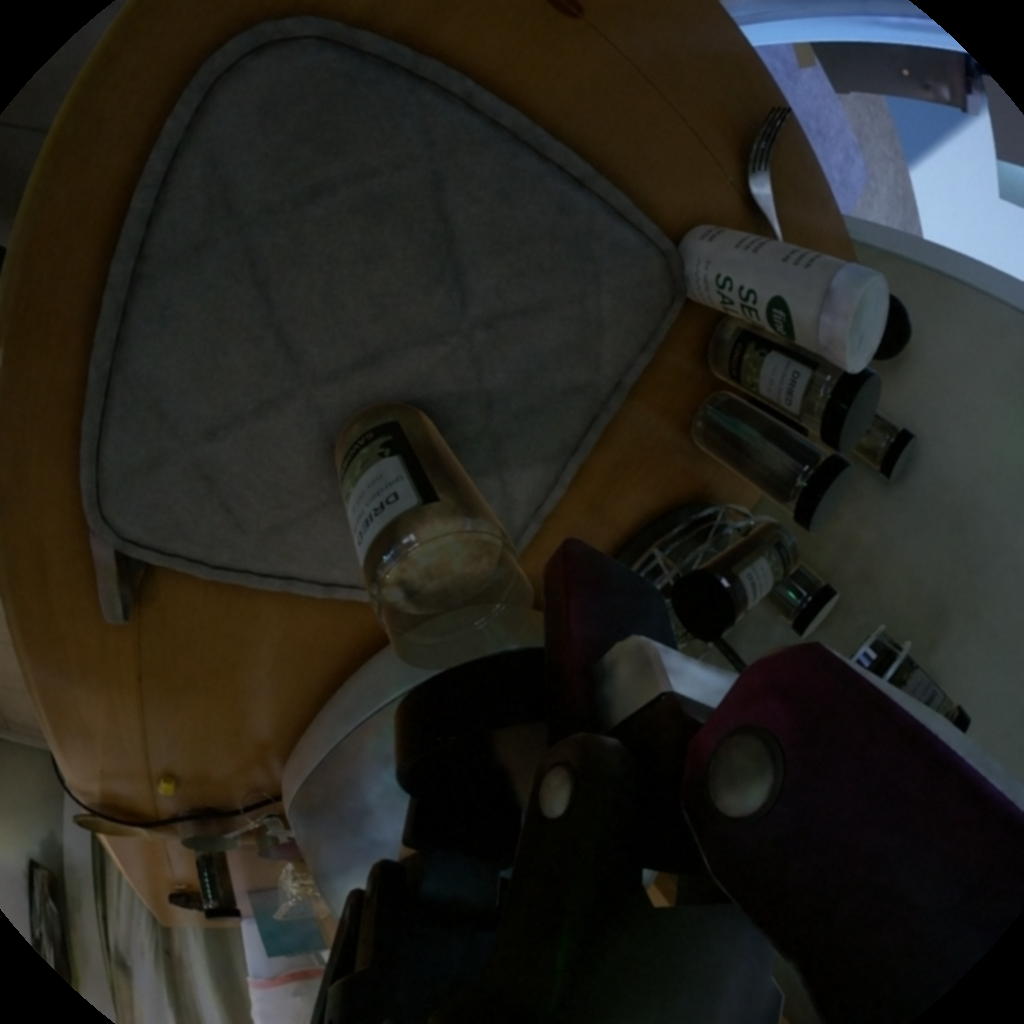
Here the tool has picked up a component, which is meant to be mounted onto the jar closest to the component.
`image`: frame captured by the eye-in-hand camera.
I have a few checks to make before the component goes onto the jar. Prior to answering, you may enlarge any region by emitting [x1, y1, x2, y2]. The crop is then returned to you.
[220, 330, 660, 770]
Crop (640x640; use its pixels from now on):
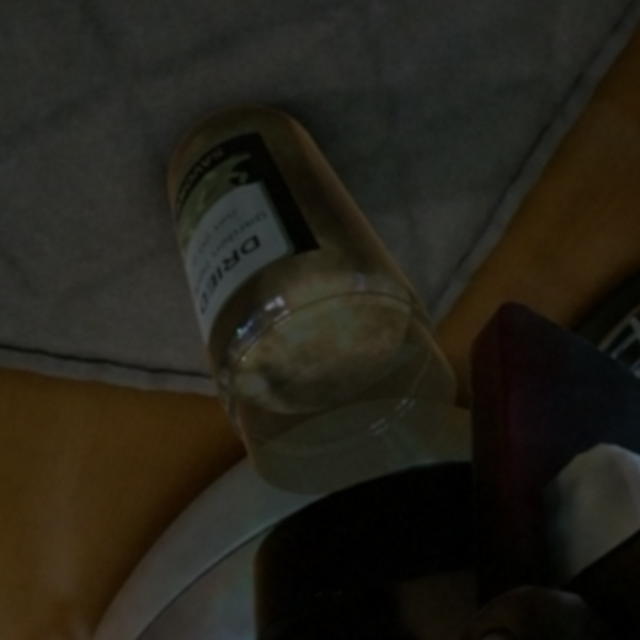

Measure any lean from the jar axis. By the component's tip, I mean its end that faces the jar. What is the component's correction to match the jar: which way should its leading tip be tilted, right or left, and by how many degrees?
Left, 16 degrees

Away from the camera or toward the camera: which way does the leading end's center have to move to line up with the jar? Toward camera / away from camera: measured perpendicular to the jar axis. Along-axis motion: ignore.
Away

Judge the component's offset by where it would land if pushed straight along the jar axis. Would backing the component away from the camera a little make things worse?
No

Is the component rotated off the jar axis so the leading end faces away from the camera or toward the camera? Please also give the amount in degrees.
Away, 5°

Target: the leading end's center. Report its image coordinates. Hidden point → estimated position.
(436, 564)

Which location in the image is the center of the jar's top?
(357, 427)

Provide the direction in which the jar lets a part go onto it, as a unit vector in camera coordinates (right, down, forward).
[-0.43, -0.56, 0.71]

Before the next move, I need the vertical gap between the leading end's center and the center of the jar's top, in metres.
0.0312 m

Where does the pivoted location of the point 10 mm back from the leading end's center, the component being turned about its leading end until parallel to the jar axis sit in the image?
(474, 633)

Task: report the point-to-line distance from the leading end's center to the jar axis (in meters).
0.0104 m
